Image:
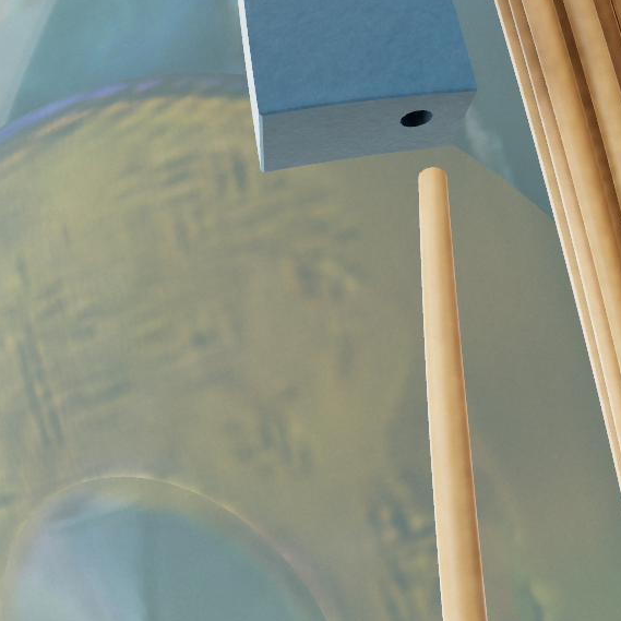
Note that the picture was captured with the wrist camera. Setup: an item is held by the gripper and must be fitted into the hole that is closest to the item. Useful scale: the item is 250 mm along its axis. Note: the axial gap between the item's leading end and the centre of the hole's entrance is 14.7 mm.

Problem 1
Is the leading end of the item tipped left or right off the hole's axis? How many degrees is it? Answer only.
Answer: right, 8°
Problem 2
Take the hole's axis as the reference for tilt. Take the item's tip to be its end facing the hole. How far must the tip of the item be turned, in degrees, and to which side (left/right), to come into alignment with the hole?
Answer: 8 degrees, left
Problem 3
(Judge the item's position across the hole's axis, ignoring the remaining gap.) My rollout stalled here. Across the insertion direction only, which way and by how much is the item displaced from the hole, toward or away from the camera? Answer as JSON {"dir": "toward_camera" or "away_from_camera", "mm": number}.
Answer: {"dir": "toward_camera", "mm": 4}
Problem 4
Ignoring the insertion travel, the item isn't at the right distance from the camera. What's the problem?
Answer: It's too close to the camera.
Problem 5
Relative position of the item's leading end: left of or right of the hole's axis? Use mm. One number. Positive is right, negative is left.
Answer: 0
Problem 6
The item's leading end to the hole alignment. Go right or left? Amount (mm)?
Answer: 0 mm
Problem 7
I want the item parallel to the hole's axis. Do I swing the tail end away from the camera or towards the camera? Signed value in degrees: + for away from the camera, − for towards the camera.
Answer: 17
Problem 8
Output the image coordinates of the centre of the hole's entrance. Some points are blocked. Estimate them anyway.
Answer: (416, 118)
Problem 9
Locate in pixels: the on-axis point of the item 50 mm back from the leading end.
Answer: (448, 421)
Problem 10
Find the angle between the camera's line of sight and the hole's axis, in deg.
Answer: 61°
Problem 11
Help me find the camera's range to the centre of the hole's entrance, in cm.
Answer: 14.6 cm
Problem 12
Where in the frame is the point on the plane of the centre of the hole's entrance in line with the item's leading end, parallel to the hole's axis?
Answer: (416, 108)
